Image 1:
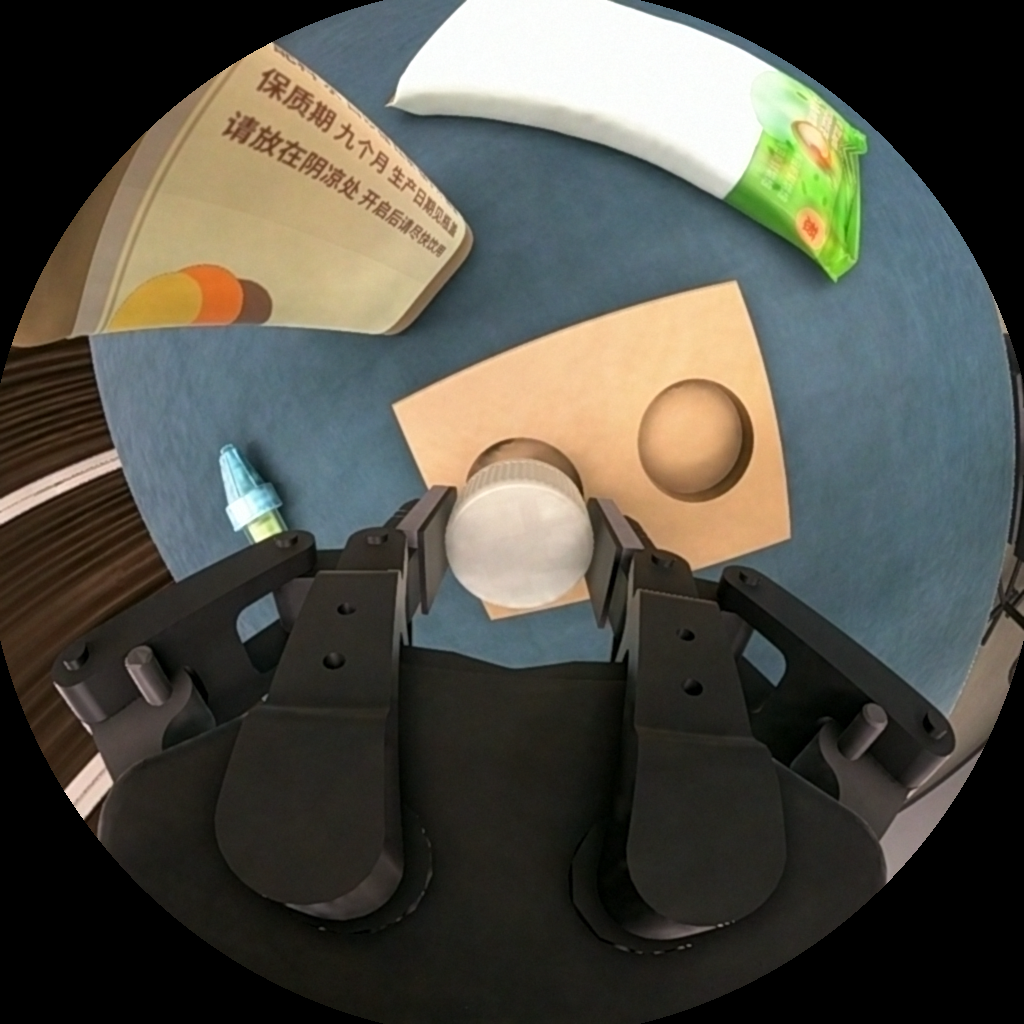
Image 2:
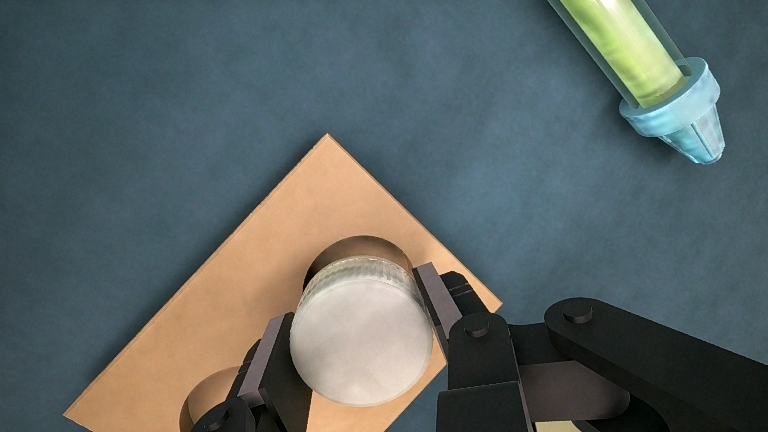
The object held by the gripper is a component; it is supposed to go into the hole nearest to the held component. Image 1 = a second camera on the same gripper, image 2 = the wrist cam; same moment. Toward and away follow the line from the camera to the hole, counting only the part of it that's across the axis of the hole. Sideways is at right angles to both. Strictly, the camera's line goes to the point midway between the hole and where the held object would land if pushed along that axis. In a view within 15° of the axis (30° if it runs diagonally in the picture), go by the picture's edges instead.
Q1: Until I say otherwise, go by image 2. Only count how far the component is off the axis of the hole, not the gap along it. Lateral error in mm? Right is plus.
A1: -2.5 mm
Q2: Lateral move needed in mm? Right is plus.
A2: 2.5 mm
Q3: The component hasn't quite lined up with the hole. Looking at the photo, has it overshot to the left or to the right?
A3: It has overshot to the left.
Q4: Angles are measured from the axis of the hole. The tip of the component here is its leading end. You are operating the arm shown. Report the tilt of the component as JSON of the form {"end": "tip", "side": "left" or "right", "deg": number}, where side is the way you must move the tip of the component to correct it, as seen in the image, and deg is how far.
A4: {"end": "tip", "side": "left", "deg": 9}
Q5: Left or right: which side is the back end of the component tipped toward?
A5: Left
